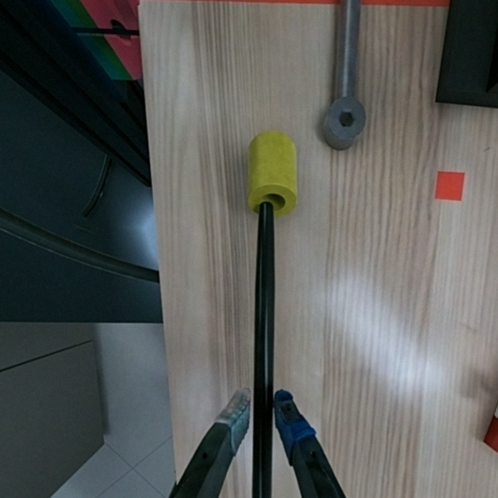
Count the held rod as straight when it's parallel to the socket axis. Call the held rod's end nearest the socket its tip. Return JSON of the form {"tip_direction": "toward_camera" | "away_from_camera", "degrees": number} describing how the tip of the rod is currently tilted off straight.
{"tip_direction": "toward_camera", "degrees": 12}

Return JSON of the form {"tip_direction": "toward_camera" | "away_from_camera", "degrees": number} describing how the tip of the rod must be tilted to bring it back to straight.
{"tip_direction": "away_from_camera", "degrees": 12}

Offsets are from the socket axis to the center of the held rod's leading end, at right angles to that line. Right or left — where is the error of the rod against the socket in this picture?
Left
